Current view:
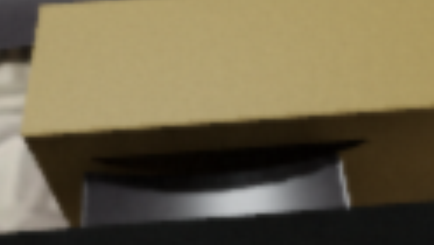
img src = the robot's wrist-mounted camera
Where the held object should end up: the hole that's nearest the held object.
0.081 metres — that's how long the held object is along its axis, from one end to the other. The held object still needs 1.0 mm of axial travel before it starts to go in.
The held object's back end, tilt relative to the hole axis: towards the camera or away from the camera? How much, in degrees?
Away, 8 deg
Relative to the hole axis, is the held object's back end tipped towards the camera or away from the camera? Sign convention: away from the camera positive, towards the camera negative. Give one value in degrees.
8
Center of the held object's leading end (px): (211, 168)
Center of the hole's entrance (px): (229, 162)
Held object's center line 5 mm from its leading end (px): (213, 192)
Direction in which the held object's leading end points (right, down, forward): [-0.05, -0.86, 0.50]
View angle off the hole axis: 60 deg
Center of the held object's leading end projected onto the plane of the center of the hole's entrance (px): (210, 163)
